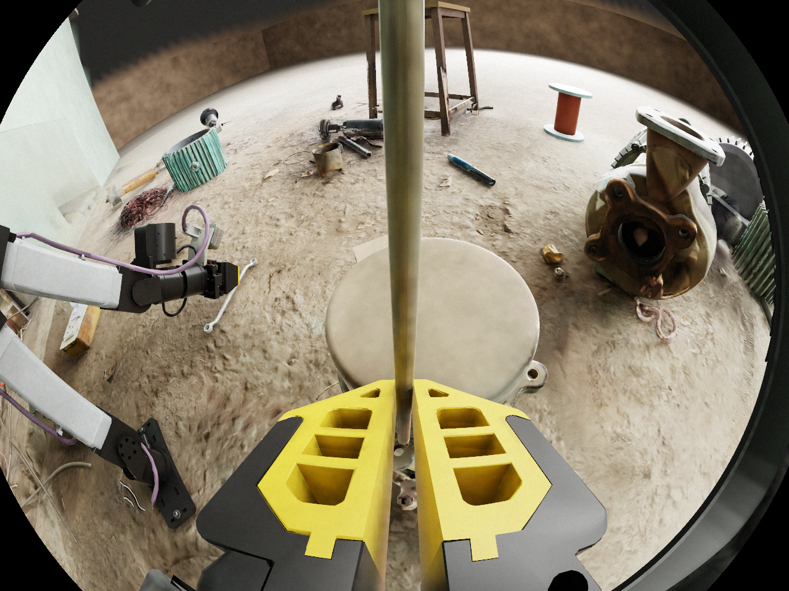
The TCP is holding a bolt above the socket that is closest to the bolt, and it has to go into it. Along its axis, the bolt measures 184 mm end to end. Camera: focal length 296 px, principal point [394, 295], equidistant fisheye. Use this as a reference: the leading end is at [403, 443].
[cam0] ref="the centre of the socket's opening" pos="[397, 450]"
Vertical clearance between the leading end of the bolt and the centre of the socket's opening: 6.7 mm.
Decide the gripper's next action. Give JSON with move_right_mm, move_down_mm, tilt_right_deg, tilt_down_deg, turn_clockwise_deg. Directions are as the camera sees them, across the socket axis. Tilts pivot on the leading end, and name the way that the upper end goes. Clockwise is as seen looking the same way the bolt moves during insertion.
{"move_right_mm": -3.4, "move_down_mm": 2.1, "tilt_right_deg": -4, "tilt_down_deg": 5, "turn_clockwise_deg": 0}
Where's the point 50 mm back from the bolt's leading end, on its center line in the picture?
[404, 404]
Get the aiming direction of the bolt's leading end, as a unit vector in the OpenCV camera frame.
[0.02, 0.70, 0.72]
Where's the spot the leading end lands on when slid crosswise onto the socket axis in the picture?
[396, 448]
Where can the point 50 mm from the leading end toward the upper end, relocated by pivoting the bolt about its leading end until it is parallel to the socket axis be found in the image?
[392, 416]
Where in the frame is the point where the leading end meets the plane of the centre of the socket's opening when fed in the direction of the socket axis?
[404, 446]
